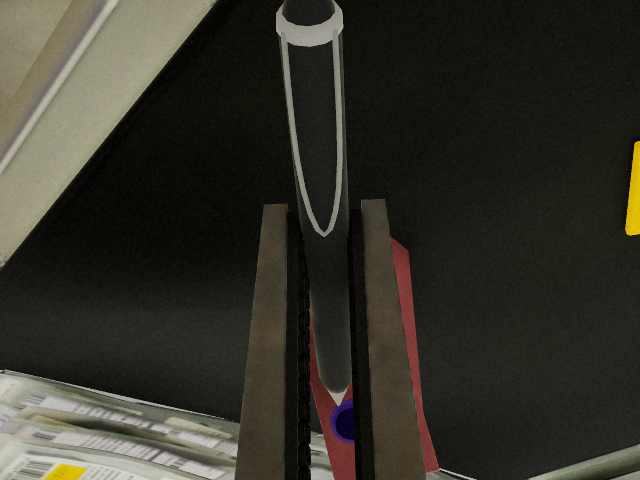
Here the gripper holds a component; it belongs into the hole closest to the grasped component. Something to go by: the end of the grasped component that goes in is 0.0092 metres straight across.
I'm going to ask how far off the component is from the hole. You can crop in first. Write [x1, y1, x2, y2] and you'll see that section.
[280, 340, 400, 460]
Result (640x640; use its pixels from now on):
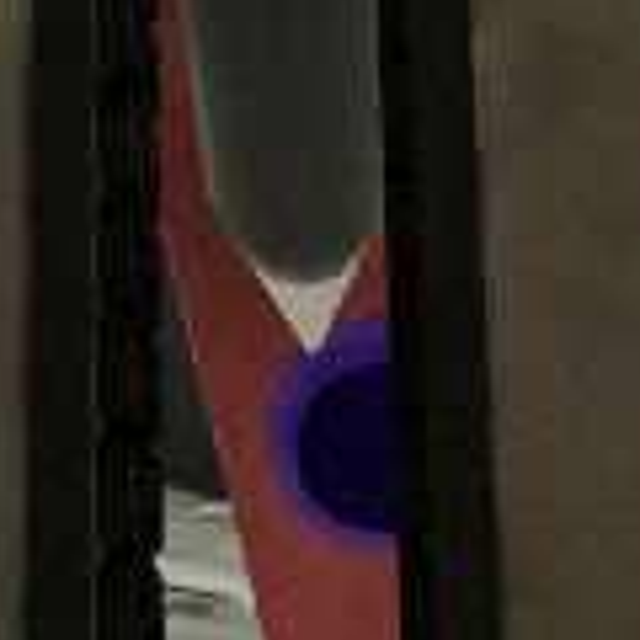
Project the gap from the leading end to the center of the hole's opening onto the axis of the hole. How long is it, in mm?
Unclear when looking along the axis: probably 5 to 27 mm. A side view would settle it.
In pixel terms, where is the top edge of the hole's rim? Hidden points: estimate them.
[380, 335]
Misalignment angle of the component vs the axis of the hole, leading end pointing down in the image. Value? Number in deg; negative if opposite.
20
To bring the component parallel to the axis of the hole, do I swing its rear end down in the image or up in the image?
down
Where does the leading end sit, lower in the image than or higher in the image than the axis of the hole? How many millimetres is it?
higher, 4.2 mm
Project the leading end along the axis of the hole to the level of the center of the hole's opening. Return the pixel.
[316, 354]
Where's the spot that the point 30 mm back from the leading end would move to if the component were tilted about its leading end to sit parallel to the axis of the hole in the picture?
[298, 298]
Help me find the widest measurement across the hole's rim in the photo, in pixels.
197 px
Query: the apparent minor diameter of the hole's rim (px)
188 px
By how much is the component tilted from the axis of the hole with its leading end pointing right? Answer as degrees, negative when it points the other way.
1
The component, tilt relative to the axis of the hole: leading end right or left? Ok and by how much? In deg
right, 1°
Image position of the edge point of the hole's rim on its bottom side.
[382, 533]
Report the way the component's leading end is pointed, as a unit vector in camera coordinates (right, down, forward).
[0.05, 0.60, 0.80]
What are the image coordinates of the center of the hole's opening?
[381, 433]
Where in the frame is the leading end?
[313, 345]
